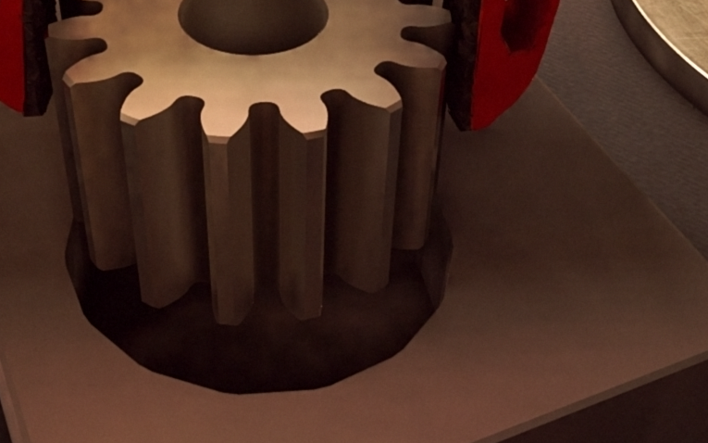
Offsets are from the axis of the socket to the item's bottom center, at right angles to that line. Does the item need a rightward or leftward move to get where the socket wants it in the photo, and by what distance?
Rightward, 0.8 mm

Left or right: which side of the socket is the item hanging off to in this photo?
left

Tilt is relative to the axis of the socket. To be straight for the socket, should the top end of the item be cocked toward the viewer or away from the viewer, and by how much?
Toward the viewer, 2°

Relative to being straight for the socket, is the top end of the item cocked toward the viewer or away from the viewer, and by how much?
Away from the viewer, 2°

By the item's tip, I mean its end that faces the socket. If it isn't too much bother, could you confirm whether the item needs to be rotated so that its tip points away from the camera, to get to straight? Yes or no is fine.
Yes

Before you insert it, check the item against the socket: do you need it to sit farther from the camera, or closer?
Closer

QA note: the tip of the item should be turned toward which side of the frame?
Left

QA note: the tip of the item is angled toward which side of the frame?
Right

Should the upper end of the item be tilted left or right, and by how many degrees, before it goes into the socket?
Right, 2 degrees
